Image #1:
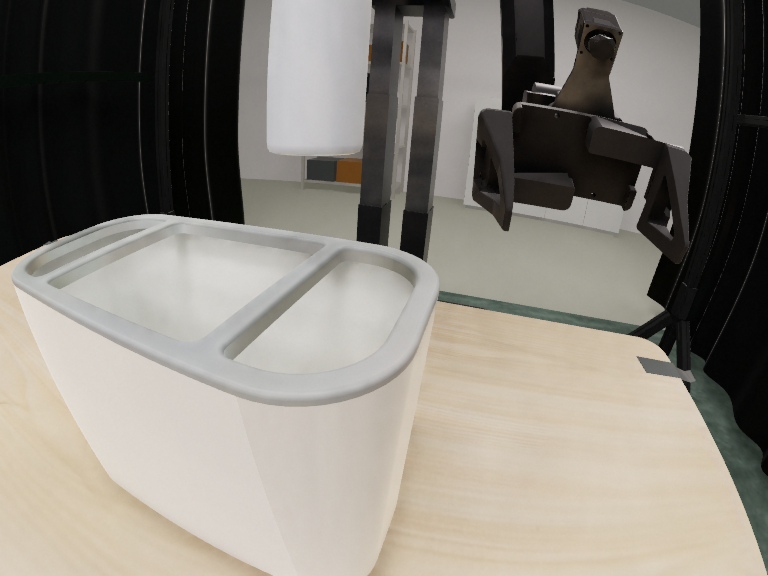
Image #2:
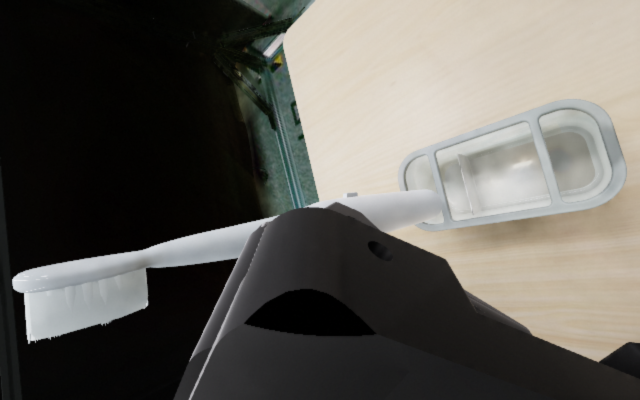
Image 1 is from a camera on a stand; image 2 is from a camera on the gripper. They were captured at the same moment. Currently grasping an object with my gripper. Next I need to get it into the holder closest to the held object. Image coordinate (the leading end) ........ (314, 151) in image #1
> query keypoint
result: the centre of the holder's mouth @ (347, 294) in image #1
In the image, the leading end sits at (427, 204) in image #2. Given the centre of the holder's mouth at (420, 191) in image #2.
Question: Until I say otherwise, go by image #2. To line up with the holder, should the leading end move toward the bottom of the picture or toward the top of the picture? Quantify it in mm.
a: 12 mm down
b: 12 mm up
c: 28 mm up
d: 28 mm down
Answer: b
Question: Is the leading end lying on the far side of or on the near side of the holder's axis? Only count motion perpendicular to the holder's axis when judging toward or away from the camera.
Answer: near side
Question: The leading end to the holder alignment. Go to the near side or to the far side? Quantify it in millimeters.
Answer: far side, 16 mm
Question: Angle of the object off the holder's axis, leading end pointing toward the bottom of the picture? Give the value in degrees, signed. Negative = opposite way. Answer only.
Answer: 0
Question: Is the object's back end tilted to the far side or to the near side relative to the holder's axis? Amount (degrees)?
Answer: 0°
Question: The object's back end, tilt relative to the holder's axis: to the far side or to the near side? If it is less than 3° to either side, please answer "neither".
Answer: neither
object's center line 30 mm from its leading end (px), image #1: (319, 38)
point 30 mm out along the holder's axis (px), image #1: (352, 167)
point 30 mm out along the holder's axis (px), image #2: (406, 193)
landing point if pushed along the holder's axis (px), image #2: (440, 201)
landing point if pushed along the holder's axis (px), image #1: (312, 264)
